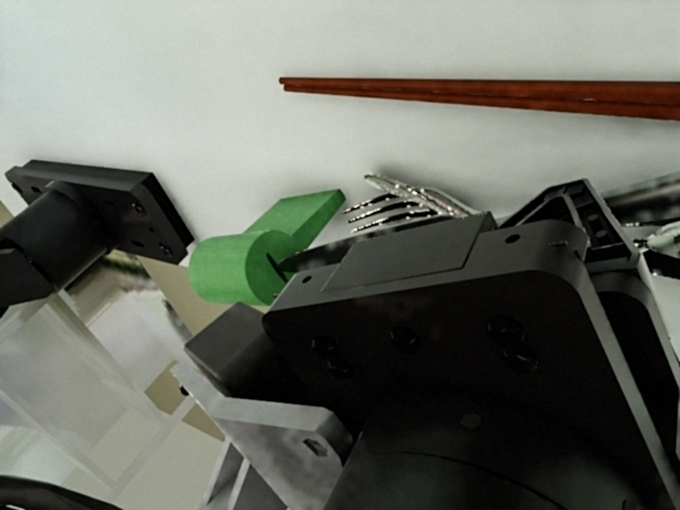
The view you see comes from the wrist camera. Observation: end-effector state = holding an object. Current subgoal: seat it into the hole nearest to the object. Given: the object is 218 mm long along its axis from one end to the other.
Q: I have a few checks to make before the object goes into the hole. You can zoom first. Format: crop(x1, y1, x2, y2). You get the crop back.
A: crop(240, 200, 350, 310)
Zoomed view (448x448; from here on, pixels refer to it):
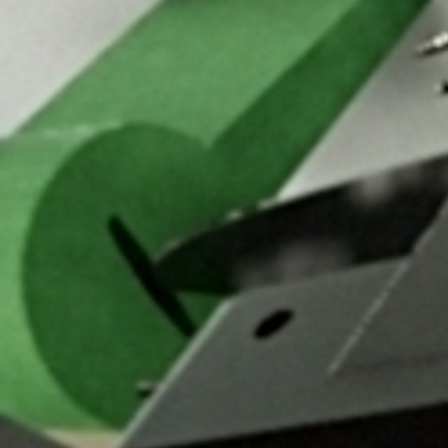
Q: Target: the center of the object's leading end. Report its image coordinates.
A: [153, 280]
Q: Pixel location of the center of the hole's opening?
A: [151, 278]
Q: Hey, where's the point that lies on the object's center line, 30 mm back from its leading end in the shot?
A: [342, 242]
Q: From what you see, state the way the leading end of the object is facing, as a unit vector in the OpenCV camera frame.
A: [-0.74, 0.15, 0.65]
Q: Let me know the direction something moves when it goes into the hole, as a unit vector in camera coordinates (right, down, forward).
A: [-0.68, 0.03, 0.73]
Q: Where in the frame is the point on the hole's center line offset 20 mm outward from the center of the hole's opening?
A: [261, 274]
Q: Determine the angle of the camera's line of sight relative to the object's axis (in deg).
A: 43 deg
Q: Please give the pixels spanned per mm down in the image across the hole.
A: 8.6
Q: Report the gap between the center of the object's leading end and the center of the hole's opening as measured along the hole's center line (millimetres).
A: 3 mm
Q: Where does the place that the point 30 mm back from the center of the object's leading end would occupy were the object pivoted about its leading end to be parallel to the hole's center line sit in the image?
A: [325, 275]
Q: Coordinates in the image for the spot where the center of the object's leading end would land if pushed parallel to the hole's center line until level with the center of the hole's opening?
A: [137, 280]
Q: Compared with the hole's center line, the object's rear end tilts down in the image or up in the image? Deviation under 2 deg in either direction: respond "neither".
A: up
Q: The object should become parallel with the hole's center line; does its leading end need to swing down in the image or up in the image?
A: up
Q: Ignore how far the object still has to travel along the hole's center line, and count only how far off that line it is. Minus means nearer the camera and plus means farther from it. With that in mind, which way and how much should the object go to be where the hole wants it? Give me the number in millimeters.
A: +2 mm
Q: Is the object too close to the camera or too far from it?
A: Too close
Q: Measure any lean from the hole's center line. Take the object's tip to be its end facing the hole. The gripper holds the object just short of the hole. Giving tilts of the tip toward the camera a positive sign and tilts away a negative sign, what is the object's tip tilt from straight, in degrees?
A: +6°
